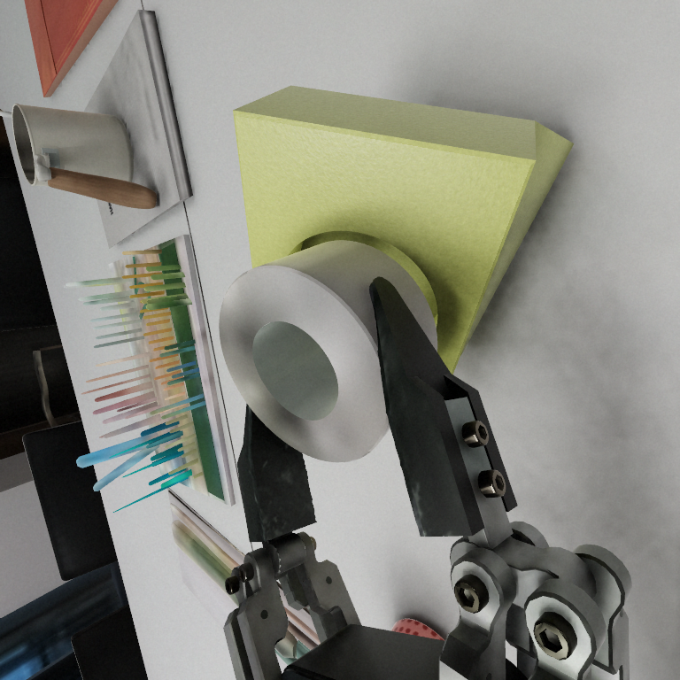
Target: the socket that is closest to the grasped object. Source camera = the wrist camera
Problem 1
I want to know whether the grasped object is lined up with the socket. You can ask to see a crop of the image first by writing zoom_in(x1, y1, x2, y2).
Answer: zoom_in(180, 180, 540, 540)
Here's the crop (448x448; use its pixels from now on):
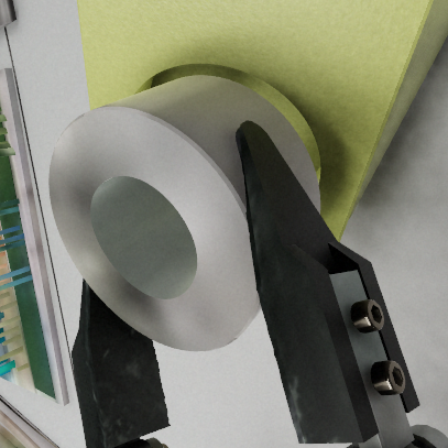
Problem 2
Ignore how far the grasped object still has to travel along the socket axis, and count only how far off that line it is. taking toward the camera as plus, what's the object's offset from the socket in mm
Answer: +4.2 mm
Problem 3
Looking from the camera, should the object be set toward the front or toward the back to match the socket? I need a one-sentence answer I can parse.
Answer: It should be set toward the back.
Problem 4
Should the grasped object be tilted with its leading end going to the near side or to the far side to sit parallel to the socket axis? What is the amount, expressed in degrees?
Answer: 6.4° to the near side
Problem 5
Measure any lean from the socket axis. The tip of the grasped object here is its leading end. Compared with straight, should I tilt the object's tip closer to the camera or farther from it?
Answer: Closer to the camera.
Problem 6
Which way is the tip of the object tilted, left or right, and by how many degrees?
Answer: Right, 17.6 degrees
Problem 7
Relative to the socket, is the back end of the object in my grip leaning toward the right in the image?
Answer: No
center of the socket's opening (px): [216, 159]
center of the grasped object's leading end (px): [214, 186]
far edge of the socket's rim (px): [185, 219]
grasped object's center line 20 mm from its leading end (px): [172, 216]
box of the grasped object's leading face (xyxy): [130, 75, 321, 282]
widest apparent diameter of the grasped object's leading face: 224 px
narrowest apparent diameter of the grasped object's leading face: 172 px
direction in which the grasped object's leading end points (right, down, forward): [0.56, -0.40, 0.73]
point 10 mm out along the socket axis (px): [205, 179]
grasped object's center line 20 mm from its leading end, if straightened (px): [189, 235]
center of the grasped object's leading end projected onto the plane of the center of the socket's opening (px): [230, 155]
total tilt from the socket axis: 18.7°
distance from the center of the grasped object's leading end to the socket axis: 0.53 cm
